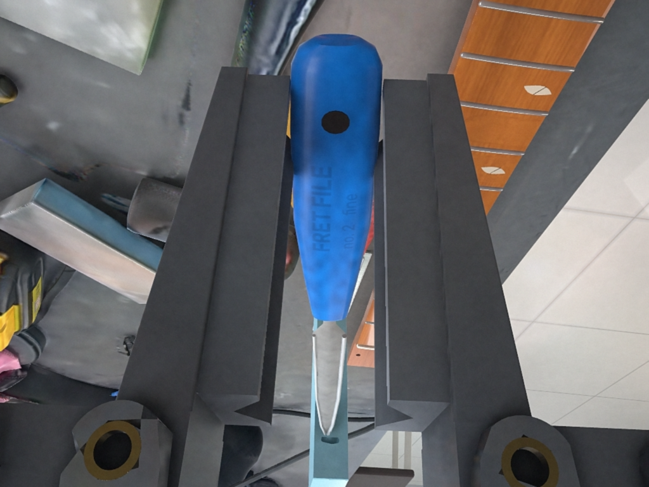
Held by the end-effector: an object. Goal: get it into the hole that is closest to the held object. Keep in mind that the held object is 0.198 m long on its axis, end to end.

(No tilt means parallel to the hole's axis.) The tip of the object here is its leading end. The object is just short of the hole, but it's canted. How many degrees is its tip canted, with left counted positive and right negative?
-5°

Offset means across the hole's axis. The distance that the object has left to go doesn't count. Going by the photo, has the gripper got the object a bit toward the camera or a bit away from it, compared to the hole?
A bit away from the camera, 2 mm.

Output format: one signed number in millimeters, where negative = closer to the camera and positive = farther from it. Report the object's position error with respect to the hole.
2

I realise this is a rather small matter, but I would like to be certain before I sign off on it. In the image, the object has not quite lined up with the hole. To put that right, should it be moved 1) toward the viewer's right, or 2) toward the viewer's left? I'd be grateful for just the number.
1

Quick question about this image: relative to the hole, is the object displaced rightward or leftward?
It's displaced leftward.

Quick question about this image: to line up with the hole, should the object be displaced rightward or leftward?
It should be displaced rightward.
